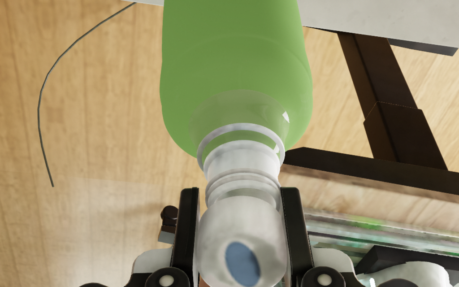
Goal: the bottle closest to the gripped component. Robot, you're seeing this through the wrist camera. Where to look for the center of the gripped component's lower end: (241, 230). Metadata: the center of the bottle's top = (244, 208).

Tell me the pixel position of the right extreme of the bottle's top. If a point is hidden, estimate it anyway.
(281, 206)
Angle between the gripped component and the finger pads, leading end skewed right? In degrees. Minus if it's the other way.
0
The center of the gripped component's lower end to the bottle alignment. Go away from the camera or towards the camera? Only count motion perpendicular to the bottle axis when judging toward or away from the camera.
Towards
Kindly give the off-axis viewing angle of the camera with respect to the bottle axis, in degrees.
53 degrees
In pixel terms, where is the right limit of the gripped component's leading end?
(284, 228)
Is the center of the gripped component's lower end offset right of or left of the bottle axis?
Left
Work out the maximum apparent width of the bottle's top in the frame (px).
74 px
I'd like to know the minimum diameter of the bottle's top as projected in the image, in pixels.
45 px
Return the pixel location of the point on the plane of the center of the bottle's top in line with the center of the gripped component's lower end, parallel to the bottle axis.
(240, 216)
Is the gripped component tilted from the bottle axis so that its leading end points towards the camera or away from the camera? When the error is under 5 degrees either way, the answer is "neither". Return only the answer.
Away
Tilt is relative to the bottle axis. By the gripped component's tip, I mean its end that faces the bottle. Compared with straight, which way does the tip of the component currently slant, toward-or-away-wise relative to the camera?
Away from the camera
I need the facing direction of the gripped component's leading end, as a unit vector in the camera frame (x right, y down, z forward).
[-0.01, -0.50, 0.87]
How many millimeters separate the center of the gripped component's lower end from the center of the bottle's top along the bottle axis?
6.0 mm
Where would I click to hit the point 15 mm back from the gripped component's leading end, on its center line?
(242, 260)
